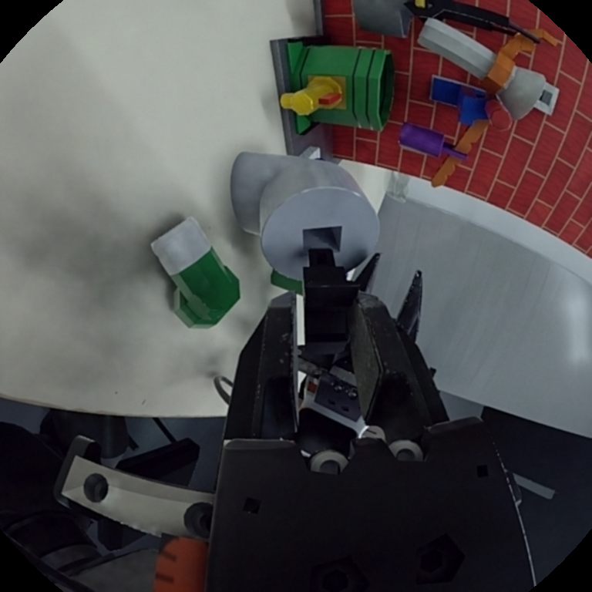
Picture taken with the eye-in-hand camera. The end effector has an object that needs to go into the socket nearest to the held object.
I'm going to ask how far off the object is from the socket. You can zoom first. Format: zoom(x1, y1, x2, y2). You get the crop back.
zoom(250, 180, 420, 350)
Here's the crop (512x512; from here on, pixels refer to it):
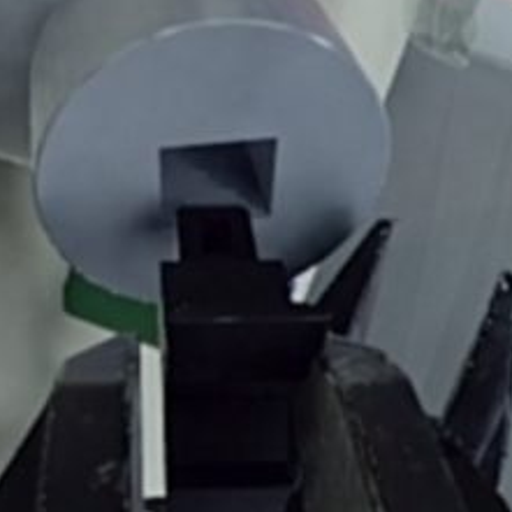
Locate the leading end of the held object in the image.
[209, 222]
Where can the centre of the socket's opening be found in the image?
[217, 184]
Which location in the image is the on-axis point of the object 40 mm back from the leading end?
[233, 417]
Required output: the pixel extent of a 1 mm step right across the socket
6.1
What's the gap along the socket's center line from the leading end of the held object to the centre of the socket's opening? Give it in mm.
3.6 mm
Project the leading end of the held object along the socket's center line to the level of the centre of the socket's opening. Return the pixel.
[206, 208]
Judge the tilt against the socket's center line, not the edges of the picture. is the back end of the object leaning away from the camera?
no
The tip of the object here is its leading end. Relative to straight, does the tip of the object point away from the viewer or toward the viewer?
away
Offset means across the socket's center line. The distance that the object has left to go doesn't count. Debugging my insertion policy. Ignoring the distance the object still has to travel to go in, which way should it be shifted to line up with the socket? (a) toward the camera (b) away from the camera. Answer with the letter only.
a
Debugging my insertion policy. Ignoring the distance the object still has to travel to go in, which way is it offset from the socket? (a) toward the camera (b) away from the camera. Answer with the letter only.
b
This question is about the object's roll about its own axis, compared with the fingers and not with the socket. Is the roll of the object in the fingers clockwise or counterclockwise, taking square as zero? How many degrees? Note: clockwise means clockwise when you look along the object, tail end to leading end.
clockwise, 1°
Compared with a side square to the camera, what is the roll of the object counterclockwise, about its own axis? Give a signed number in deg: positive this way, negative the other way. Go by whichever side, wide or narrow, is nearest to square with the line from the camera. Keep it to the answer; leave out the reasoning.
-8
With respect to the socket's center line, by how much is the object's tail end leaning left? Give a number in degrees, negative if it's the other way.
5
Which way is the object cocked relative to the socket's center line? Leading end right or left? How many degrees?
right, 5°
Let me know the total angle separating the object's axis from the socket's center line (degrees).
7°
